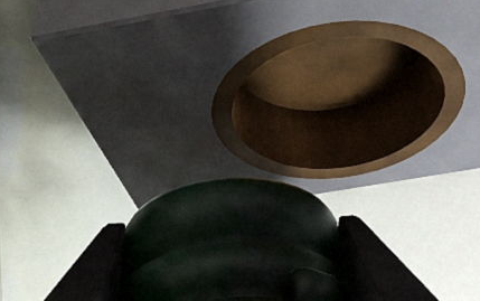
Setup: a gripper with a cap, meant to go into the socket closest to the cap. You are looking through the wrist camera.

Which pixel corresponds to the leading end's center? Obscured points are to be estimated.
[231, 234]
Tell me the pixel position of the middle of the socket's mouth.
[337, 109]
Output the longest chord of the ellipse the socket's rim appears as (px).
215
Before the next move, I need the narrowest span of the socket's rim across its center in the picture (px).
129
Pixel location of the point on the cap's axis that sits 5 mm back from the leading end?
[232, 266]
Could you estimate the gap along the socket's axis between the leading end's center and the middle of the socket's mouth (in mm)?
14.3
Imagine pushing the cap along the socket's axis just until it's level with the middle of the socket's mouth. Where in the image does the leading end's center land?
[228, 156]
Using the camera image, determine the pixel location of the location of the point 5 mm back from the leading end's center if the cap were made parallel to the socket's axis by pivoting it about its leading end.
[232, 266]
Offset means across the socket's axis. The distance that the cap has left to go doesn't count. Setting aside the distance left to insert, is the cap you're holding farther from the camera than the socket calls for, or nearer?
Farther
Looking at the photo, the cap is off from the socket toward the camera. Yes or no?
No
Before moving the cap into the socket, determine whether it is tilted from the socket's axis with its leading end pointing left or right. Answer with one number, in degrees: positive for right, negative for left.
-0.3
